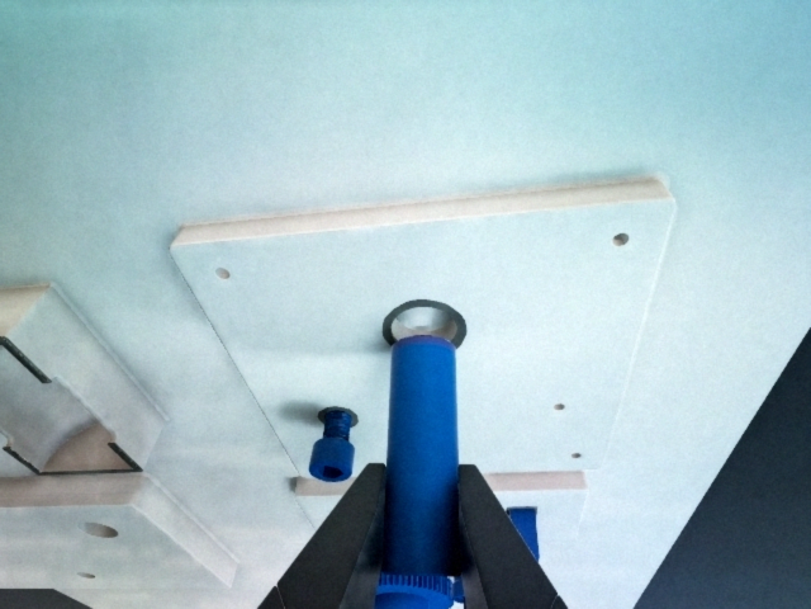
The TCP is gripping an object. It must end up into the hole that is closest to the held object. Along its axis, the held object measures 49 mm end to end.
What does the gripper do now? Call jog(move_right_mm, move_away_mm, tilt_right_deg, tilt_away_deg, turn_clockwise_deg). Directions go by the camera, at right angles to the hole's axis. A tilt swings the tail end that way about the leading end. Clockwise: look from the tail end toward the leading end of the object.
jog(0.1, 0.2, 0, -18, 0)
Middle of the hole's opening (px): (424,330)
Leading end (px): (423,347)
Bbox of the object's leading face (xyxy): [391, 334, 455, 359]
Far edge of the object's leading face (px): (423,359)
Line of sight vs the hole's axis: 46°
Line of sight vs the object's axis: 66°
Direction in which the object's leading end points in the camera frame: [0.03, -0.88, 0.48]
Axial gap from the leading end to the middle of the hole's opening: 6.0 mm
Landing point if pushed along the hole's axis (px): (423,330)
